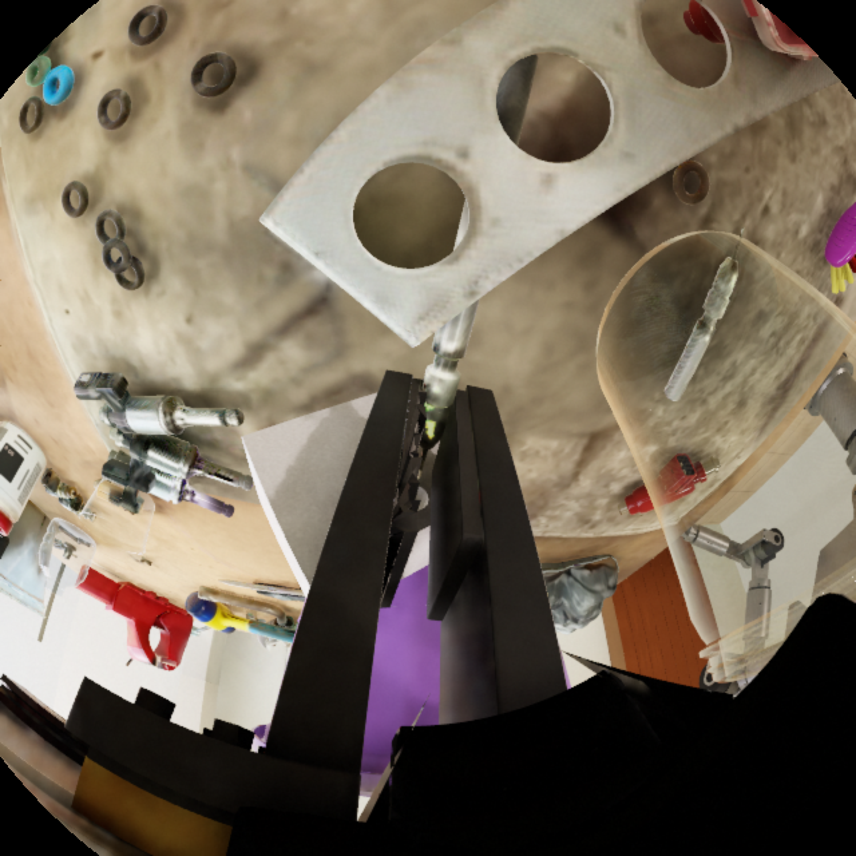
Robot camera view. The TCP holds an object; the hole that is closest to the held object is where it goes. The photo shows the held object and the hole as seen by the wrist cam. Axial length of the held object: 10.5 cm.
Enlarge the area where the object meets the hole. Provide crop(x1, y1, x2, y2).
crop(350, 390, 490, 530)
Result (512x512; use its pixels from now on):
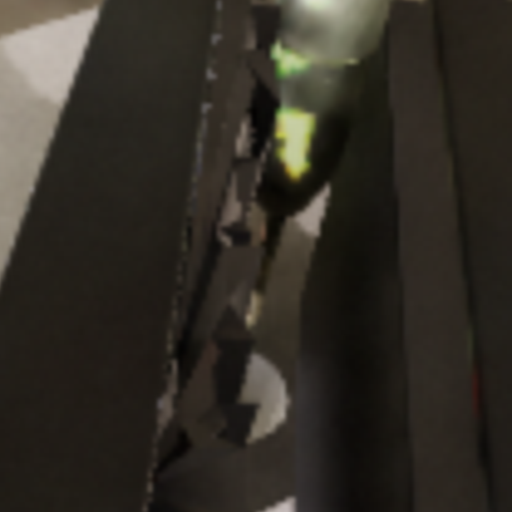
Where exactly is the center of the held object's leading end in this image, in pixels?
[249, 327]
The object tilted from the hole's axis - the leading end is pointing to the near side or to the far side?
near side
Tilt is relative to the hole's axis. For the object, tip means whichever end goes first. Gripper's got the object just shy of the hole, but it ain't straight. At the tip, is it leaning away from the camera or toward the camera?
Toward
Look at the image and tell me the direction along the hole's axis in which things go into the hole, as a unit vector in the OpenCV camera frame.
[-0.19, 0.68, 0.71]
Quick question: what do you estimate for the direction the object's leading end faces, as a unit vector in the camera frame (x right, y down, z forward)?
[-0.19, 0.82, 0.54]
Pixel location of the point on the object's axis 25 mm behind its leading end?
[319, 37]
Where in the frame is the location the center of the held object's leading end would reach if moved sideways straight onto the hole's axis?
[238, 377]
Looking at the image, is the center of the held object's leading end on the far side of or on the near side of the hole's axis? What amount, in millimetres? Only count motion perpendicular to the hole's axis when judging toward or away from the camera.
far side, 5 mm
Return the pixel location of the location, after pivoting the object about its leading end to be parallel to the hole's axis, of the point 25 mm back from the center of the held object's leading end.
[319, 89]
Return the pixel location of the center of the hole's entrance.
[233, 393]
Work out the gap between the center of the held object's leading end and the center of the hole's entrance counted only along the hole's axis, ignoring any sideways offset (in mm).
2 mm
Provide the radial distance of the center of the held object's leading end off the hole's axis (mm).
5 mm
